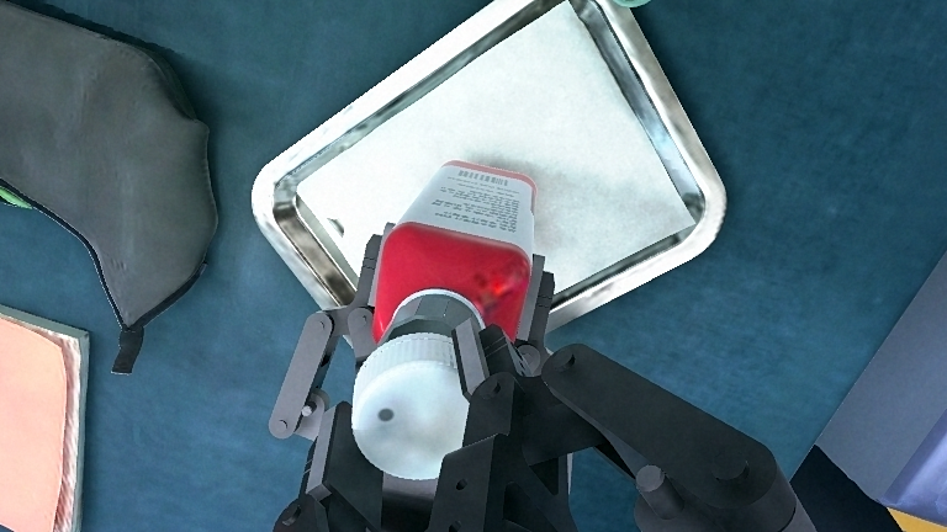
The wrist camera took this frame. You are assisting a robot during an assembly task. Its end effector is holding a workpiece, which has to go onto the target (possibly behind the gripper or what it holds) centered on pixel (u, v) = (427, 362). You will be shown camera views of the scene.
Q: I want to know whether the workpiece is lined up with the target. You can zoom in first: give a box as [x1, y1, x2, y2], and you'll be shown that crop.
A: [310, 270, 560, 520]
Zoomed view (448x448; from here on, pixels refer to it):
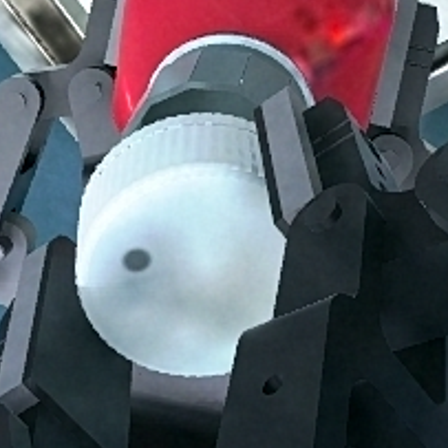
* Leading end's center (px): [200, 216]
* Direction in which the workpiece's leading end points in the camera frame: [-0.13, -0.36, 0.92]
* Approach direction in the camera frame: [0.11, -0.37, 0.92]
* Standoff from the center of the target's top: 13 mm
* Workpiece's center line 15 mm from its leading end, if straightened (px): [182, 268]
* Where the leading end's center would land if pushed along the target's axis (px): [213, 175]
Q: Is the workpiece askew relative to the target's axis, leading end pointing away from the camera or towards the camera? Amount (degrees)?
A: Away, 5 degrees
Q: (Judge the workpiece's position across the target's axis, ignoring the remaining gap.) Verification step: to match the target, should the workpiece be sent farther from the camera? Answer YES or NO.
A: NO
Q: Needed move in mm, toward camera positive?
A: 2 mm
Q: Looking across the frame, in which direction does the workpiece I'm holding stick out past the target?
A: To the right.
